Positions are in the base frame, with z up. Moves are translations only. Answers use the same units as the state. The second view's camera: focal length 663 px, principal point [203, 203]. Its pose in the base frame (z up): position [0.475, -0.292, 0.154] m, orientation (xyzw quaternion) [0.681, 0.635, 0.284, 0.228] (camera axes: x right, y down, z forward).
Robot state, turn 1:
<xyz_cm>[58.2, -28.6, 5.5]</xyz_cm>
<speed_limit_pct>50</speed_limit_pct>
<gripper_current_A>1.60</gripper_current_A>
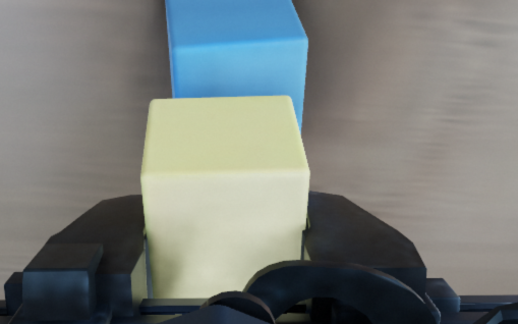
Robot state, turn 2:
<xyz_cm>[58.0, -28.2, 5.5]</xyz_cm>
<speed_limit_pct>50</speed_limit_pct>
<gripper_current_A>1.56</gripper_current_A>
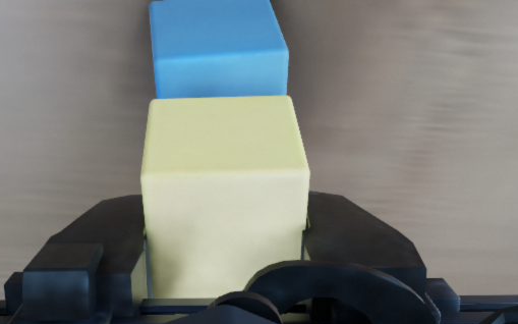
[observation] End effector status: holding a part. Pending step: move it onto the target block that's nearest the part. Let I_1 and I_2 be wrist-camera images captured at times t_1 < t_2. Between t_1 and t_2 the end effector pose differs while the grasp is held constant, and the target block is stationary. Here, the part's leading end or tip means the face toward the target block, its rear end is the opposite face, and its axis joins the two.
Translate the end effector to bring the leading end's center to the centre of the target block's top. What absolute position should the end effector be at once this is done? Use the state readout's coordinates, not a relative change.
[57.7, -28.0, 4.1]
